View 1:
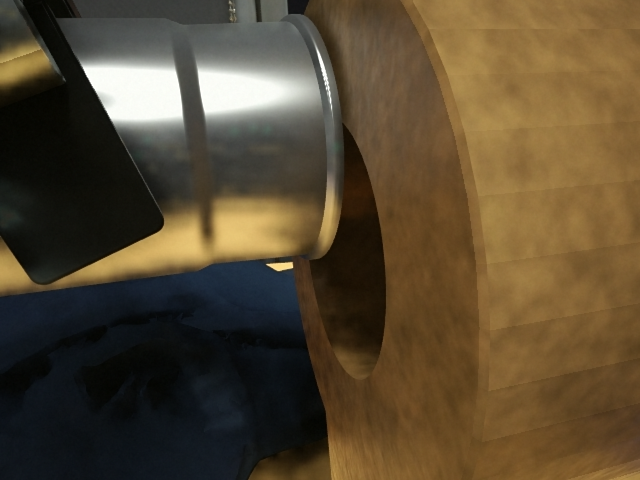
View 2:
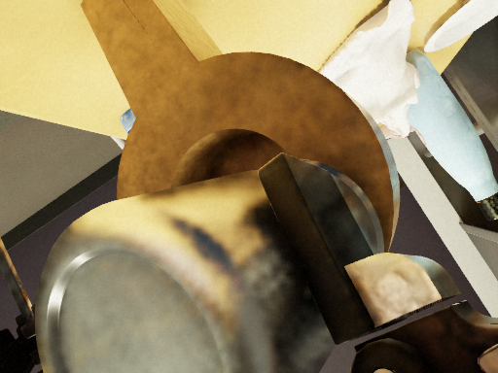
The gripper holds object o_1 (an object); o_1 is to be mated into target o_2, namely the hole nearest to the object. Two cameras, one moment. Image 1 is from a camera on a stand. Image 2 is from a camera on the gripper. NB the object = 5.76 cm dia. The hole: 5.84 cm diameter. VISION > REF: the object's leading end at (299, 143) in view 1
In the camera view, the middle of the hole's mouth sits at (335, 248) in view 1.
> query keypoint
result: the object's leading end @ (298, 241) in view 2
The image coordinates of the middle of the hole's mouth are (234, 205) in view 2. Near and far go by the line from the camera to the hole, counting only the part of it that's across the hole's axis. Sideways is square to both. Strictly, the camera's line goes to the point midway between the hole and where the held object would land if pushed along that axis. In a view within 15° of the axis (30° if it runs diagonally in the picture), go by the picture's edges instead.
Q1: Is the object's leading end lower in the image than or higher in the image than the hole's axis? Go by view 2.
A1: Lower

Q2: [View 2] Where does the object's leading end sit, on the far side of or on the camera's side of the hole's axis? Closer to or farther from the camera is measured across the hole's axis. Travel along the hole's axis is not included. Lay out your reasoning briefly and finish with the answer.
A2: View 2: leading end at (298, 241), hole at (234, 205)
View 1: leading end at (299, 143), hole at (335, 248)
Let g be the gap along the axis, d the offset away from view 2's camera, and s the offset downward in view 2
s ≈ 21.4 mm
In view 2 it looks -18.0 mm out along the axis: 0.45 g + 0.88 d - 0.14 s = -18.0
In view 1 it looks 5.7 mm out along the axis: 0.96 g - 0.25 d - 0.1 s = 5.7
Solving: g = 3.3 mm, d = -18.7 mm
Answer: Camera's side

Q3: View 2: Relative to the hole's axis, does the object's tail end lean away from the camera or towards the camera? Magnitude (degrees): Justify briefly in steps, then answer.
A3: Leading end at (298, 241)
50 mm back along its center line: (226, 290)
If it were straight, that would be at (238, 285)
The difference has a component of 13.5 px away from the camera
At about 3.64 px/mm, that's 13.5 / 3.64 = 3.7 mm
Its tail end leans asin(3.7 / 50) = 4° that way, so its leading end points towards the camera
Answer: Away, 4 deg
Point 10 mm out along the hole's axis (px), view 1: (292, 253)
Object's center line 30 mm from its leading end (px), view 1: (173, 152)
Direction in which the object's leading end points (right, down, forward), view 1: [0.94, -0.13, 0.31]
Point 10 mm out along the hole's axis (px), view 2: (222, 209)
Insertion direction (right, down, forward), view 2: [0.39, -0.08, 0.92]
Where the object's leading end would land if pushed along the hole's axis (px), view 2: (300, 239)
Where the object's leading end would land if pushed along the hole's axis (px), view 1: (312, 142)

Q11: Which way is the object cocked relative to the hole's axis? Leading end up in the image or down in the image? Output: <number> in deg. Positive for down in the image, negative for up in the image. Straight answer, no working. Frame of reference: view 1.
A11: -1
